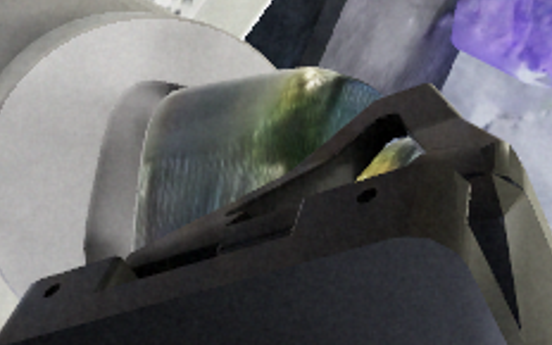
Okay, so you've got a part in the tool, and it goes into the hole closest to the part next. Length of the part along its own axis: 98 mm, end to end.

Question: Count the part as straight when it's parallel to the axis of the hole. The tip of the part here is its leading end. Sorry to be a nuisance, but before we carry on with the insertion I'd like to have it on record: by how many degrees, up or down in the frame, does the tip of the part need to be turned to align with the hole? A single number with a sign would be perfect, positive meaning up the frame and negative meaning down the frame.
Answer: +10°
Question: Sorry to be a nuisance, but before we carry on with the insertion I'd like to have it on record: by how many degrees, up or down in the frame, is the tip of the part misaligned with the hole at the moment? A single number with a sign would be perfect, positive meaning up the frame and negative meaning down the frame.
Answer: -10°
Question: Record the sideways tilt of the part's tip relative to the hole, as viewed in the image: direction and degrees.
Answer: Left, 18°
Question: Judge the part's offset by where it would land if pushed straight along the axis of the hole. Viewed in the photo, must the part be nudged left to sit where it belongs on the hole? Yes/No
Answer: Yes
